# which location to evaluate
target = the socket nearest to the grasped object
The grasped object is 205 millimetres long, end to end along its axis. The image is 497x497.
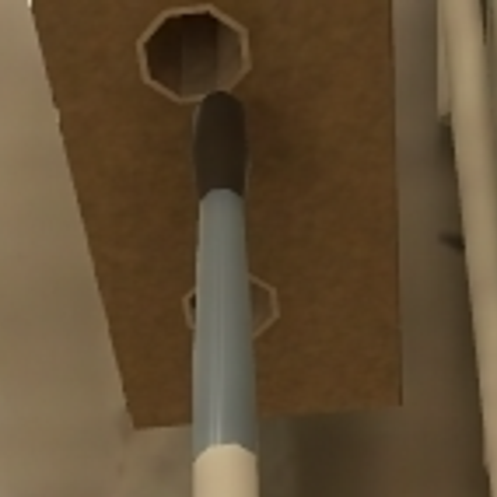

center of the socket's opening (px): (193, 55)
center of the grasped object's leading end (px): (219, 90)
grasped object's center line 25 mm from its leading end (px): (222, 254)
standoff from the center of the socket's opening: 1.2 mm
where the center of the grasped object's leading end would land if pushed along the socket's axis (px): (219, 82)
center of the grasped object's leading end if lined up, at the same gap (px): (193, 63)
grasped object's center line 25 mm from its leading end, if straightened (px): (220, 268)

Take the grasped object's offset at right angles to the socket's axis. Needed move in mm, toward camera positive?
3.4 mm

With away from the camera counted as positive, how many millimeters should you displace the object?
-3.4 mm

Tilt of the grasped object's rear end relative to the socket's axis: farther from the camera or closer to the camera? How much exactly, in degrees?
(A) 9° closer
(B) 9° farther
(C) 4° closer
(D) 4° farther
C

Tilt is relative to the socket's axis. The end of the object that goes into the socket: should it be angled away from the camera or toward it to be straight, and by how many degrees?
Toward the camera, 4°
